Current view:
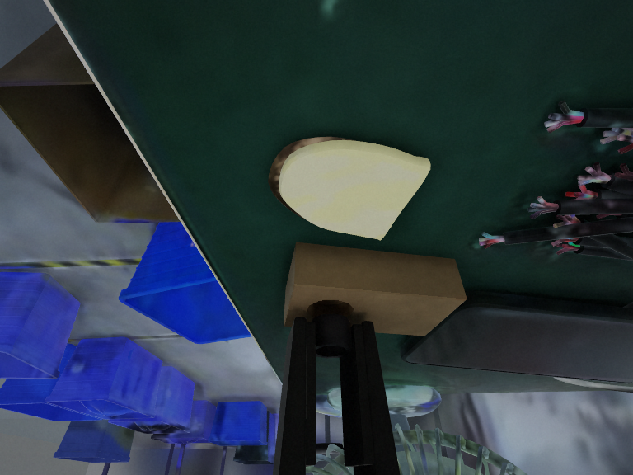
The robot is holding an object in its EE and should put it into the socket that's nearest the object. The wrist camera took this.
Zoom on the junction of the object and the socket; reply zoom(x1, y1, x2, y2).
zoom(280, 270, 380, 370)
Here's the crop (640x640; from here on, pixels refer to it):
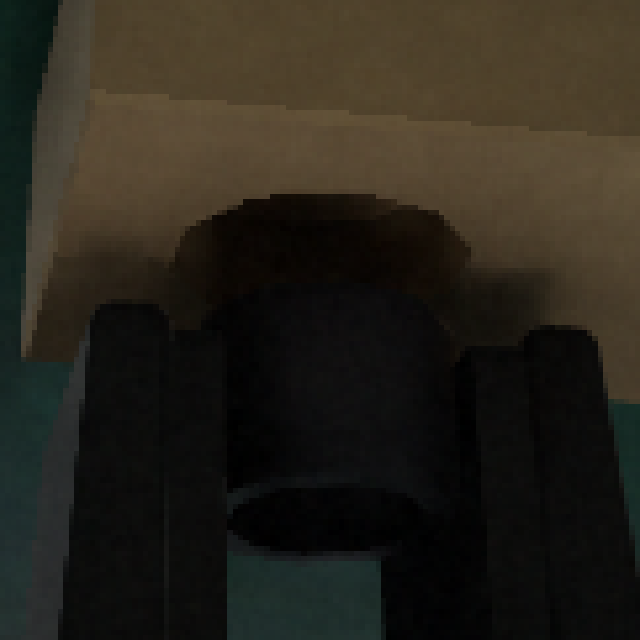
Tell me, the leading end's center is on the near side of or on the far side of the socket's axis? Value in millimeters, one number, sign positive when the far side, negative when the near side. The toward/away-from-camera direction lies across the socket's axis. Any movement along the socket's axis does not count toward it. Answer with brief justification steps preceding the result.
Leading end at [318, 334], socket at [320, 260]
Gap along the axis ≈ 2.7 mm
Pushed straight in, it lands at [317, 289]
Its miss has a component of 29.3 px to the far side
Scale that way ≈ 7.52 px/mm
Offset = 29.3 / 7.52 = 3.9 mm
=> 3.9
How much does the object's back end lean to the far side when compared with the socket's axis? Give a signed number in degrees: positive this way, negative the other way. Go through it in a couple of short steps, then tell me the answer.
If it were straight, the object would be seen about 67° from end-on
It's seen about 66° from end-on
Its back end leans 67 - 66 = 1° to the near side, so its leading end points to the far side
=> -1
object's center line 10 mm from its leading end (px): [326, 506]
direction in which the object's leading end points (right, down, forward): [-0.02, -0.79, 0.61]
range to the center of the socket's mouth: 12.5 cm
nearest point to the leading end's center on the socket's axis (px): [321, 305]
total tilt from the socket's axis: 1 degree
